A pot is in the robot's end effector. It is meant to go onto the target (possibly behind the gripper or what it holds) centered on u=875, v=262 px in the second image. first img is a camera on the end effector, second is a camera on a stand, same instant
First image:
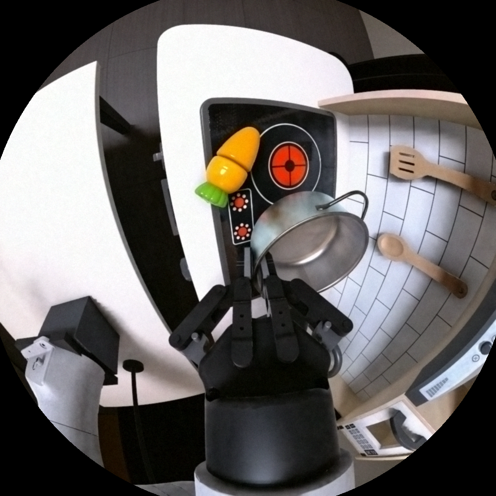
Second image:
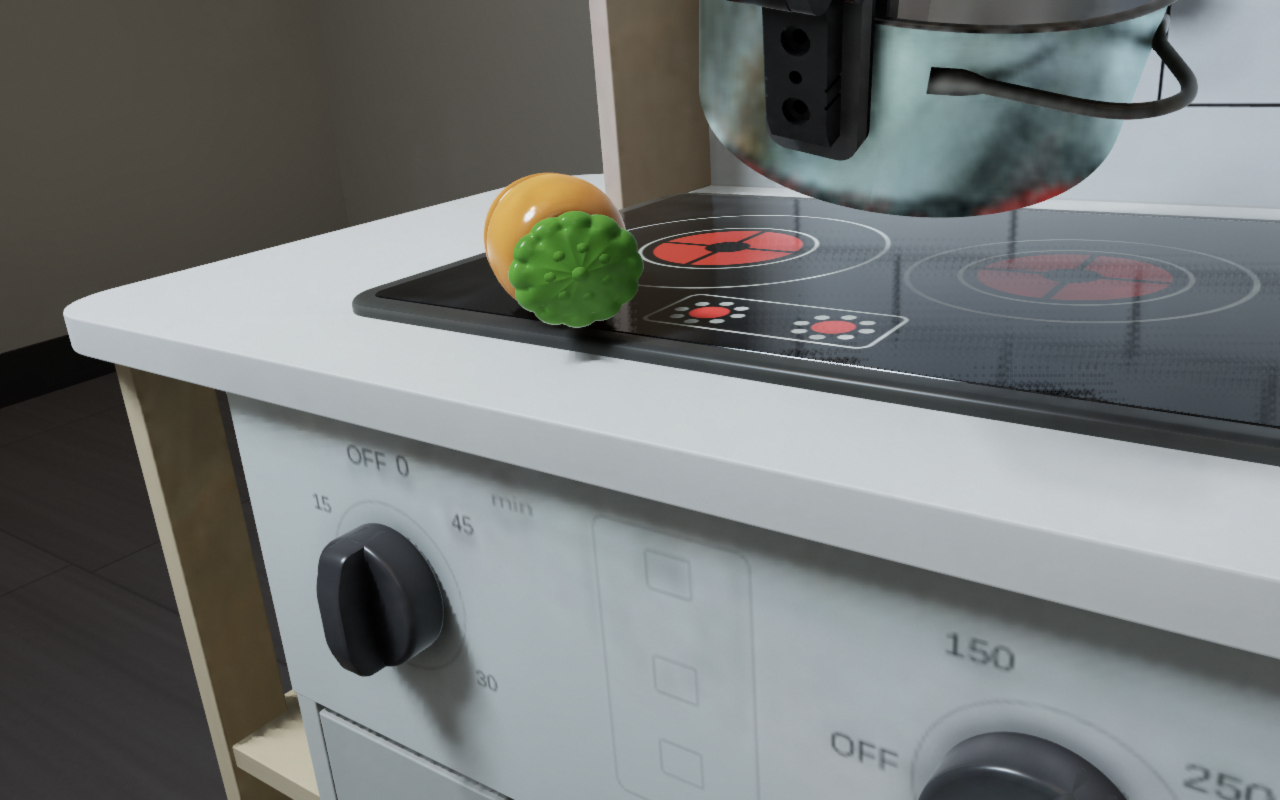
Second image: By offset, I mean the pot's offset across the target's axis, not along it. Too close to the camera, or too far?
Too close.
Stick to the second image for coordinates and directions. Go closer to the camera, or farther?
Farther.
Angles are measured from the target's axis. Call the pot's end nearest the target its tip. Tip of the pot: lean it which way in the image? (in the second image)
Right
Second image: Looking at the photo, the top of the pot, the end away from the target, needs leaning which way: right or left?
left
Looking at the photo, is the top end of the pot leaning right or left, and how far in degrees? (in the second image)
Right, 8°
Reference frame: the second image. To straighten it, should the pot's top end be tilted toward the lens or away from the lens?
Away from the lens, 19 degrees.
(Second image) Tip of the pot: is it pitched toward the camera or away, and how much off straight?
Away, 19°
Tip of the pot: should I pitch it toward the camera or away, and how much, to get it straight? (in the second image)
Toward, 19°
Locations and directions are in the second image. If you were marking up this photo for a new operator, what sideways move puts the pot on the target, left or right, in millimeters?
Left, 5.6 mm
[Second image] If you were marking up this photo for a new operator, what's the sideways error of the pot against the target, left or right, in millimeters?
Right, 5.6 mm
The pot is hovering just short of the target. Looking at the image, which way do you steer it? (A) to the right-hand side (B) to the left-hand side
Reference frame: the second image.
B
